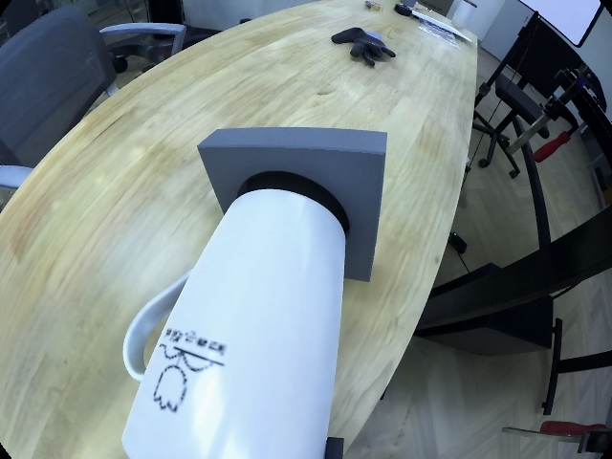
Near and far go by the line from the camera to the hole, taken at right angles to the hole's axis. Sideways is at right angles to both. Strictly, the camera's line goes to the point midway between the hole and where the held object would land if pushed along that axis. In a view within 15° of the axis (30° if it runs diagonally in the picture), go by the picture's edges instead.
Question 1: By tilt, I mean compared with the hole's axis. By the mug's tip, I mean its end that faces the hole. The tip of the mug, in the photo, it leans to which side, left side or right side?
left

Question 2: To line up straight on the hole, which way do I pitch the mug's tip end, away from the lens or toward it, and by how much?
Away from the lens, 3°

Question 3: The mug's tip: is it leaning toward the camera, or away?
toward
